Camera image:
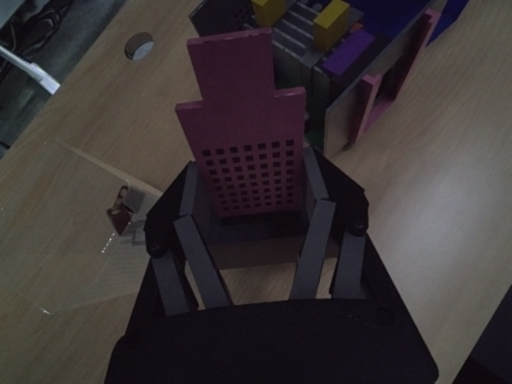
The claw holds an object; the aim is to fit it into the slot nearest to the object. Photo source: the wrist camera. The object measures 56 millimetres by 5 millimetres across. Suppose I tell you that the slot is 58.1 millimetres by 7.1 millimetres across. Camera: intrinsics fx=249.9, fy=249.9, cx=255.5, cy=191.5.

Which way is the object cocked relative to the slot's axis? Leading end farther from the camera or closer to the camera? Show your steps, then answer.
Leading end at (259, 211)
50 mm back along its center line: (250, 159)
If it were straight, that would be at (249, 154)
The difference has a component of 4.5 px closer to the camera
At about 1.16 px/mm, that's 4.5 / 1.16 = 3.9 mm
Its back end leans asin(3.9 / 50) = 4° that way, so its leading end points farther from the camera
Answer: farther
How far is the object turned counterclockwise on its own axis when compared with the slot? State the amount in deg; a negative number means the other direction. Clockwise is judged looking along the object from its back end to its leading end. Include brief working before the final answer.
Across its leading end, its midline runs from (220, 215) to (298, 206)
Matched to the slot, that would run from (220, 215) to (298, 206)
So it's rolled about 0°
Answer: 0
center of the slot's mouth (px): (260, 218)
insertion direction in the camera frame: [0.12, 0.68, 0.72]
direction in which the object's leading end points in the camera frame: [0.11, 0.62, 0.78]
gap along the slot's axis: 8.4 mm
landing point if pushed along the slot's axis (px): (260, 218)
